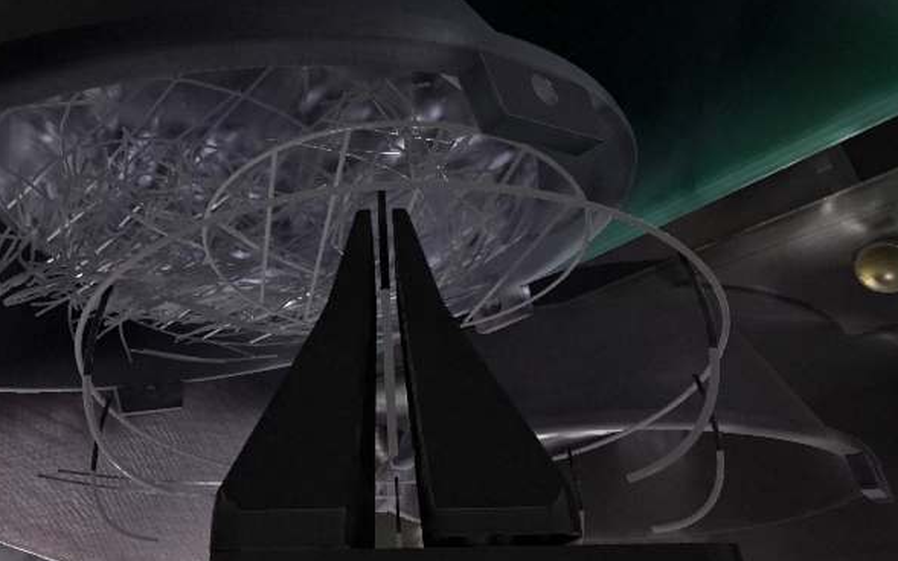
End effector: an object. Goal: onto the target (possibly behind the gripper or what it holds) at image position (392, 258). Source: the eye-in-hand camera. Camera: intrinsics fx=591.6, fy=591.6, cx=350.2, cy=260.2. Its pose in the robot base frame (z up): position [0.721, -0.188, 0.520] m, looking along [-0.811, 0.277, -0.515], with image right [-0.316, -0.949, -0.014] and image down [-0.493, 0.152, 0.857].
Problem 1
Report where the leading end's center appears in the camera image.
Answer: (390, 388)

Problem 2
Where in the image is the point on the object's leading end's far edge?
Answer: (394, 479)

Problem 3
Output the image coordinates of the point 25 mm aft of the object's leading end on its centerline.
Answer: (393, 448)

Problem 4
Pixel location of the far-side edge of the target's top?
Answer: (393, 335)

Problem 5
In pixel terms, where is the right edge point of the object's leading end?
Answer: (699, 379)

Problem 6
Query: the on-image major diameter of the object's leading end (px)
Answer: 646 px

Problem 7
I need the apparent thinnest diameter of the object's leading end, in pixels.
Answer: 301 px

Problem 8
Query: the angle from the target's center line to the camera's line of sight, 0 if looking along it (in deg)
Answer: 59°

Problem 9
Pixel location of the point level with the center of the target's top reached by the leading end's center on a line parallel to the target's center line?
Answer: (387, 244)

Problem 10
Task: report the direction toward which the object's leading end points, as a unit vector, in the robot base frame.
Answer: [-0.09, 0.05, -0.99]

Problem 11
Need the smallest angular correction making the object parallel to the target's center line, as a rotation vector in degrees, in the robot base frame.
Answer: [-3, -5, 0]

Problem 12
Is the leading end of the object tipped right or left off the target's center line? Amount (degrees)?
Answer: Left, 1°

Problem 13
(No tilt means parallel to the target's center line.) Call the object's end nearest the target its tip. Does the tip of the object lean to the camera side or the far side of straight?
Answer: It leans to the far side, by 6°.

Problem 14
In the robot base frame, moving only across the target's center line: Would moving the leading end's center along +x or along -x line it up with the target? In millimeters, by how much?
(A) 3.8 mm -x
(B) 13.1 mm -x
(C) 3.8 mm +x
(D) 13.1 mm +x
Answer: B

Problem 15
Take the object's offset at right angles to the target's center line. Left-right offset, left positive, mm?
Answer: 2.1 mm

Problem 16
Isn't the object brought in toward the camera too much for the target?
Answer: Yes

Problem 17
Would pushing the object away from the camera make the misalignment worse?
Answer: No

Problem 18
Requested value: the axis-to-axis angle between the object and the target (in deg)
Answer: 6°
